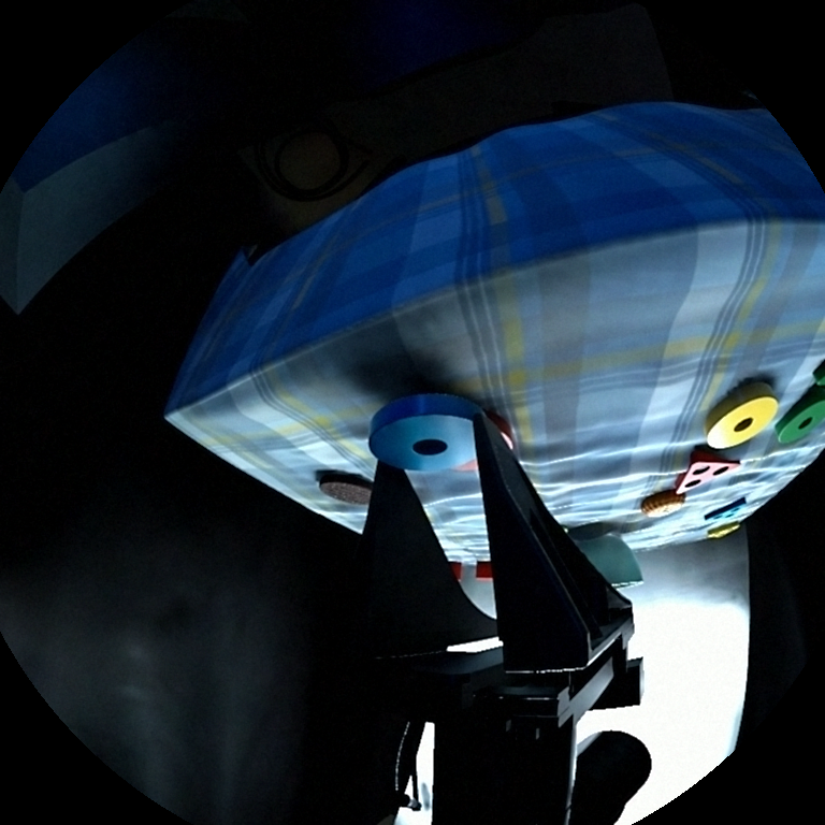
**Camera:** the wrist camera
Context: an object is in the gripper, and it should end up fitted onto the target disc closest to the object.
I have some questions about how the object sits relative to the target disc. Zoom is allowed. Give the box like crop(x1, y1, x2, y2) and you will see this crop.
crop(230, 180, 580, 530)
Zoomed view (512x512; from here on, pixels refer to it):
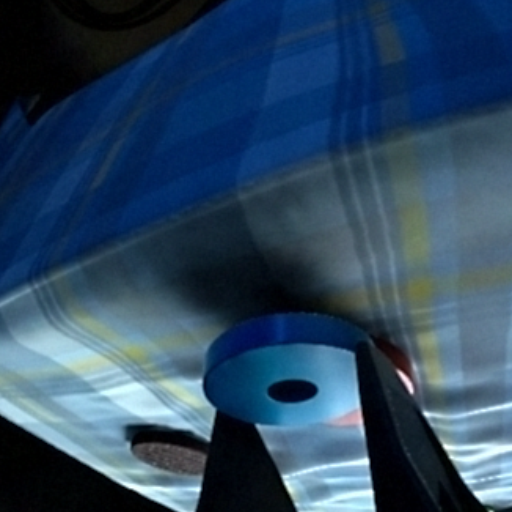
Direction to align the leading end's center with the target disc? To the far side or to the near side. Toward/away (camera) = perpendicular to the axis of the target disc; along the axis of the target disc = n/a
Far side
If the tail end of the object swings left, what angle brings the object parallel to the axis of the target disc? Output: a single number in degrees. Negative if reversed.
+8
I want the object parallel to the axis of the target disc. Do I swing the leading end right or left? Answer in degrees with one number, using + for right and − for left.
+8
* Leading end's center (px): (290, 364)
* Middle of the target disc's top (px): (339, 394)
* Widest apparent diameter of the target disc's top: 148 px
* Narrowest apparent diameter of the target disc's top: 71 px
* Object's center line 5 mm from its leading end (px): (291, 380)
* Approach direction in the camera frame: [0.12, -0.82, 0.56]
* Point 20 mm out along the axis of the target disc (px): (336, 456)
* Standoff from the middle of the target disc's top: 4 mm
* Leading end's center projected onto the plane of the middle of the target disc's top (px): (291, 351)
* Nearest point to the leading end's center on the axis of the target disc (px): (339, 406)
